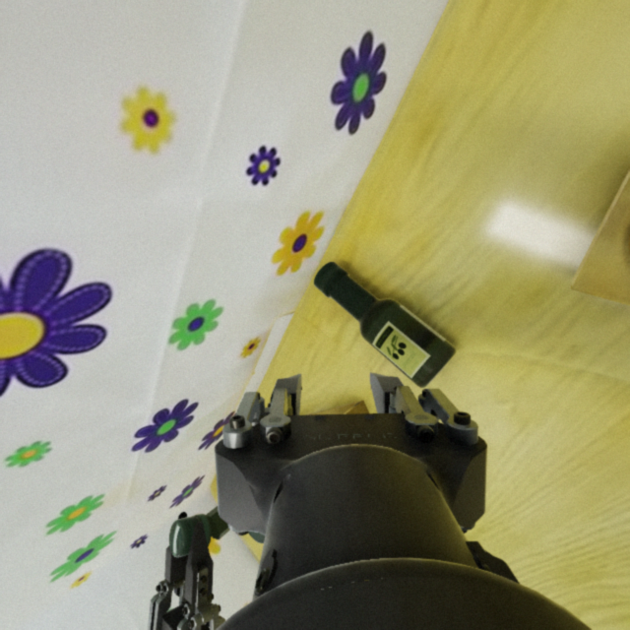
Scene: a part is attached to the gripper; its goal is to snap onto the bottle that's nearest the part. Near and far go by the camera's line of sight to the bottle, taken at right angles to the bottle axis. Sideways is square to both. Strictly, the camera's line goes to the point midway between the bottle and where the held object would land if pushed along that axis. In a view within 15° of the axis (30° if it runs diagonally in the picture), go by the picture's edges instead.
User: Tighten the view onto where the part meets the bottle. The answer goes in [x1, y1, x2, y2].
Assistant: [160, 490, 260, 590]
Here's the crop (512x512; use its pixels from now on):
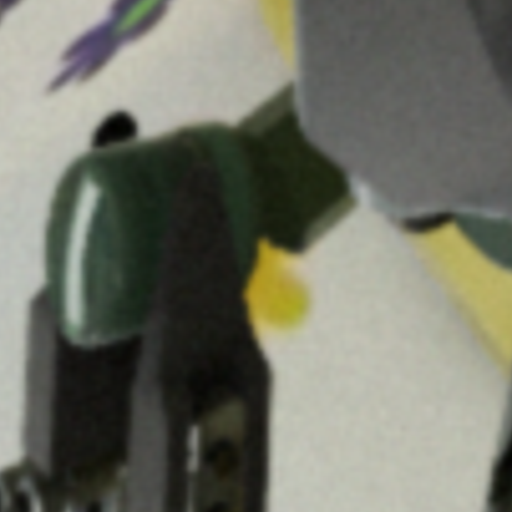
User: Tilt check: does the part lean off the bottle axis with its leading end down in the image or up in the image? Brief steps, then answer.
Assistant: Leading end at [224, 211]
20 mm back along its center line: [125, 237]
If it were straight, that would be at [131, 287]
The difference has a component of 43.5 px up in the image
At about 5.74 px/mm, that's 43.5 / 5.74 = 7.6 mm
Its rear end leans asin(7.6 / 20) = 22° that way, so its leading end points down in the image
Final answer: Down
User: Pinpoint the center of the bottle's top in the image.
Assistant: [264, 191]
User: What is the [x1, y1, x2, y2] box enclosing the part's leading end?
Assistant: [183, 119, 268, 306]
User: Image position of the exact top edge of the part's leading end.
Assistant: [209, 126]
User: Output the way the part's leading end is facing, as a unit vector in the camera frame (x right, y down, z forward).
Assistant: [0.68, 0.21, 0.70]
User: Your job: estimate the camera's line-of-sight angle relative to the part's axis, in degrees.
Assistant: 60°
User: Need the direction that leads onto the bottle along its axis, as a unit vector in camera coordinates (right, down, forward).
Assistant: [0.61, -0.21, 0.77]
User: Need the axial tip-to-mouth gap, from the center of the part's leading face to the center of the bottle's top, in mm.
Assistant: 6.6 mm
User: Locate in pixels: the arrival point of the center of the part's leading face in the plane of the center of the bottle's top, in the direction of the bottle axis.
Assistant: [253, 188]
